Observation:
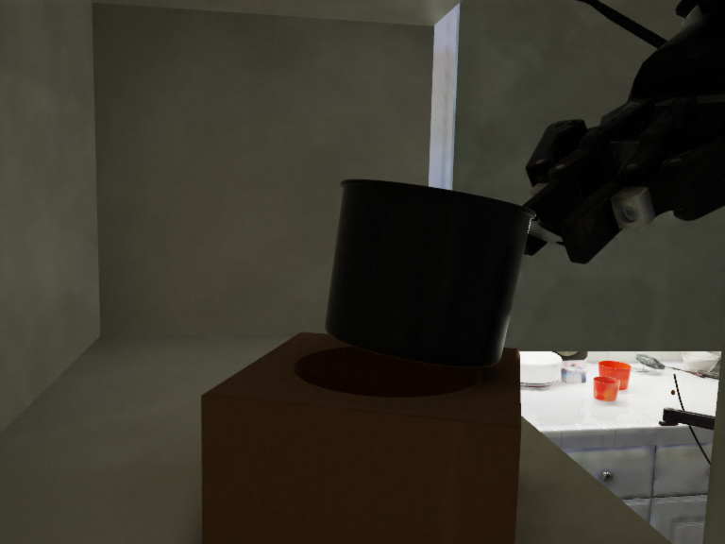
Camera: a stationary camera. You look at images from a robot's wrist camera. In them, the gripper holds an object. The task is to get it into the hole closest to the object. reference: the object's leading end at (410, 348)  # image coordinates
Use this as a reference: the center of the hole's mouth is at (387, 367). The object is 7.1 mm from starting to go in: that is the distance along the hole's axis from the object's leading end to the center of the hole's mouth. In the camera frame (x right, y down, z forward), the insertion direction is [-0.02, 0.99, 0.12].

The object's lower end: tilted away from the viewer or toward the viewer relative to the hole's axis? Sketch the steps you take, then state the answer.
If it were straight, the object would be seen about 76° from end-on
It's seen about 82° from end-on
Its tail end leans 82 - 76 = 6° away from the viewer, so its lower end points toward the viewer
Answer: toward

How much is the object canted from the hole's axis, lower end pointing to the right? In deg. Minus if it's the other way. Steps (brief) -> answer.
Lower end at (410, 348)
50 mm back along its center line: (432, 224)
If it were straight, that would be at (414, 222)
The difference has a component of 17.8 px to the right
At about 2.55 px/mm, that's 17.8 / 2.55 = 7.0 mm
Its tail end leans asin(7.0 / 50) = 8° that way, so its lower end points to the left
Answer: -8
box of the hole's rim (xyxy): [293, 345, 482, 397]
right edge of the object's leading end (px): (496, 363)
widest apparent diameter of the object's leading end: 174 px
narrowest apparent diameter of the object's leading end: 25 px
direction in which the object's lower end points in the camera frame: [-0.17, 0.98, 0.04]
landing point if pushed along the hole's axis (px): (409, 365)
